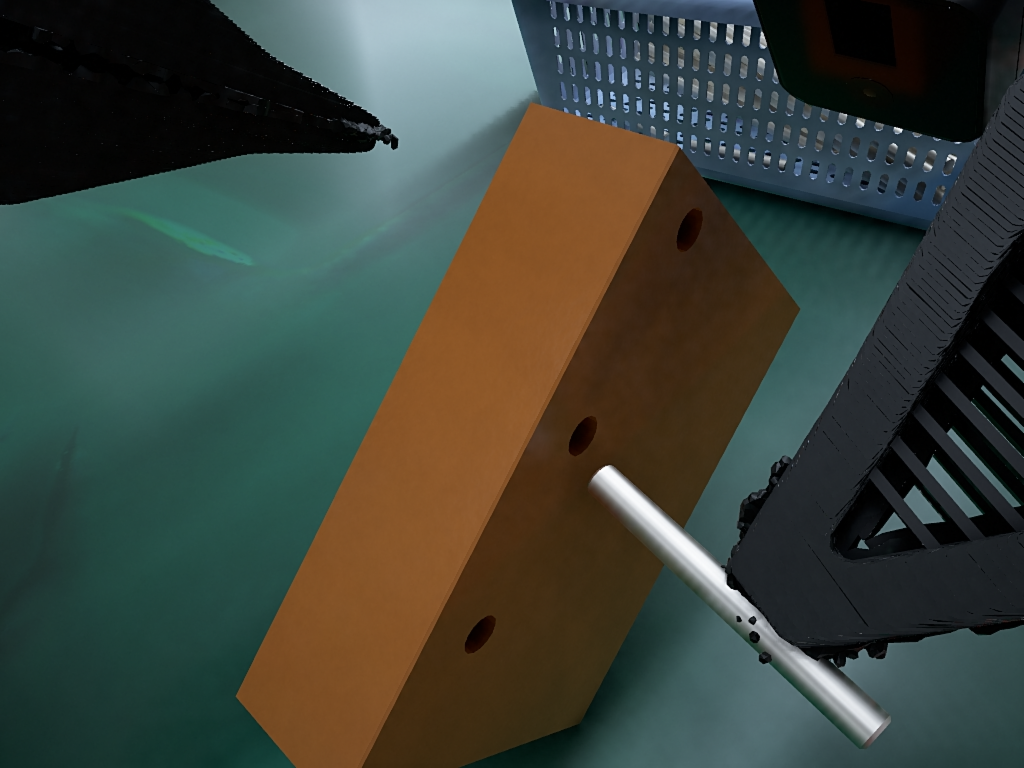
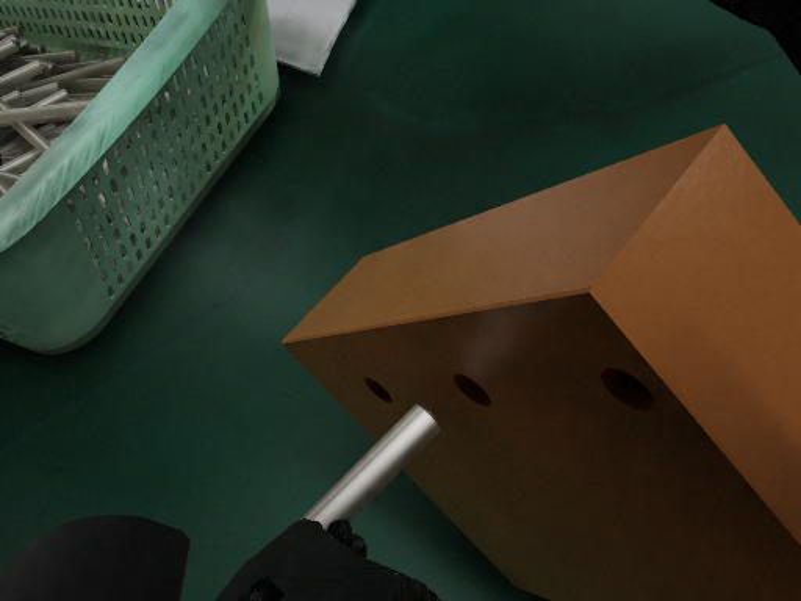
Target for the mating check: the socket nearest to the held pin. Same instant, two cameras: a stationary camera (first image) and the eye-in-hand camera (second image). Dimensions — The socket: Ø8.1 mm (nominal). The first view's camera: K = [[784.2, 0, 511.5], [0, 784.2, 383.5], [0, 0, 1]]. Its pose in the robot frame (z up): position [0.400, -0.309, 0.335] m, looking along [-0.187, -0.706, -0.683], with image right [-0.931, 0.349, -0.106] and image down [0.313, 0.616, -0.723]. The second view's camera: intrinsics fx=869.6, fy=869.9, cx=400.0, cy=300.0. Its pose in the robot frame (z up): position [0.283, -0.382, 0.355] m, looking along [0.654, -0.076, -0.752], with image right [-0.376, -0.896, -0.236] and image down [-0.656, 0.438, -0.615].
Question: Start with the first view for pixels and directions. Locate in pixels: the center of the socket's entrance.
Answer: [583, 436]
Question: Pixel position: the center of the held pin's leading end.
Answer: [598, 477]
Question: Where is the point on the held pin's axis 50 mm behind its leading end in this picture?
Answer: [846, 706]
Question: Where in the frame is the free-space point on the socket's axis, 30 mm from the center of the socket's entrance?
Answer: [732, 521]
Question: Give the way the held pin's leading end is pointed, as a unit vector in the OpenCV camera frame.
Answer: [-0.62, -0.57, 0.54]
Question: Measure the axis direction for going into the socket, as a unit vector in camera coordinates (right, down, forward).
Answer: [-0.73, -0.41, 0.55]
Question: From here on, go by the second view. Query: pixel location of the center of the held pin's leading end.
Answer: [430, 414]
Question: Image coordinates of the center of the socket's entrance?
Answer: [471, 390]
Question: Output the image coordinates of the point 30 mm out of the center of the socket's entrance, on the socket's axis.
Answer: [356, 528]
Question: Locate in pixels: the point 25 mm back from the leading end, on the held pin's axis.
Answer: [325, 521]
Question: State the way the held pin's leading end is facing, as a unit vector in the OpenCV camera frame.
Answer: [0.71, -0.68, 0.19]
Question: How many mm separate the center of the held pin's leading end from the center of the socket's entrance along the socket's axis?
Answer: 6.8 mm
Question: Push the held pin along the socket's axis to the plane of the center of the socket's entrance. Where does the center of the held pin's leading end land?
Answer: [455, 386]
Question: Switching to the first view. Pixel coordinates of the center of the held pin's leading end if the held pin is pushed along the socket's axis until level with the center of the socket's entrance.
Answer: [568, 458]
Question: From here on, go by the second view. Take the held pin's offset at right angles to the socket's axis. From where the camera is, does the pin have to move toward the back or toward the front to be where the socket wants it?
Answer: front
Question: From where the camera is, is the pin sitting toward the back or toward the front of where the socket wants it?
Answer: back
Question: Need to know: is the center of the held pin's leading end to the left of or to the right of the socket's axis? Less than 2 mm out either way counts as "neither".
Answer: Left
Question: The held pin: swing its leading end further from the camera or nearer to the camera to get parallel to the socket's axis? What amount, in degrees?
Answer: Further, 10°
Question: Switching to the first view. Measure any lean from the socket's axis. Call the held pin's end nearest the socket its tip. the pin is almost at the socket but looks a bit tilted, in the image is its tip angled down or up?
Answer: its tip is angled up.
